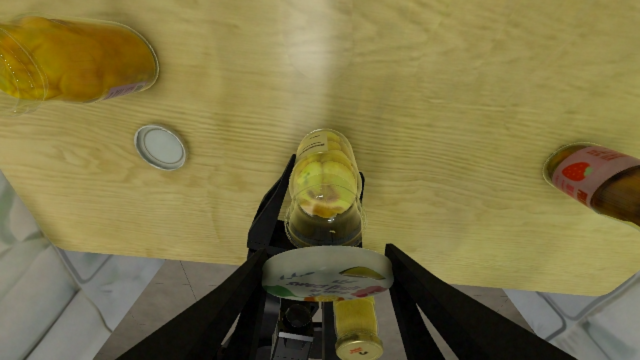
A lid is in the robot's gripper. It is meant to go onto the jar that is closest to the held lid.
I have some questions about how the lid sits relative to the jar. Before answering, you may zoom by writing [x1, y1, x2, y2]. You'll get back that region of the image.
[190, 110, 440, 360]
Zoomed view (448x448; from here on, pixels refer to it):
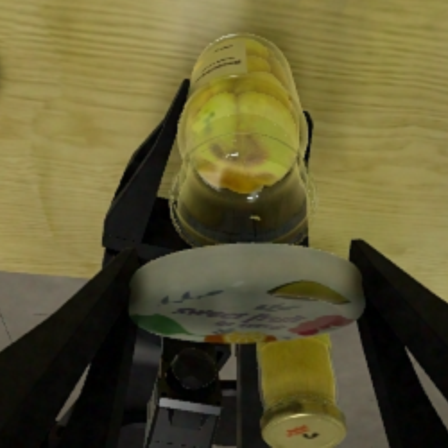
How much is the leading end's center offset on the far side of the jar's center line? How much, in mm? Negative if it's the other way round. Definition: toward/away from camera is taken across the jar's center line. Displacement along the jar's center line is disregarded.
-11.6
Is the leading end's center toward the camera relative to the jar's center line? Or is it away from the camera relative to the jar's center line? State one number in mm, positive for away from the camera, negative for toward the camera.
-11.6
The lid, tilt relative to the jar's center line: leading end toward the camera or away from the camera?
Toward
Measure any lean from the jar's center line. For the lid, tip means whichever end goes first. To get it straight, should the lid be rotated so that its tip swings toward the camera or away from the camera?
Away from the camera
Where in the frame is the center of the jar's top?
(243, 213)
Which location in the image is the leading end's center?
(245, 285)
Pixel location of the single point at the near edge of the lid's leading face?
(245, 241)
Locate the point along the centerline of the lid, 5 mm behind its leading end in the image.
(246, 305)
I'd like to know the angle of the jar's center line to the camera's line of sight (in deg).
43.3°
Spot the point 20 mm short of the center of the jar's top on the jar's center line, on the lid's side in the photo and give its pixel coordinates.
(244, 257)
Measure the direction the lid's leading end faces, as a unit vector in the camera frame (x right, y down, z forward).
[-0.02, -0.79, 0.62]
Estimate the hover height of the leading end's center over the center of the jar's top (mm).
39.5 mm
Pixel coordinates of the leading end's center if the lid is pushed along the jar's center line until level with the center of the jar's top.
(243, 188)
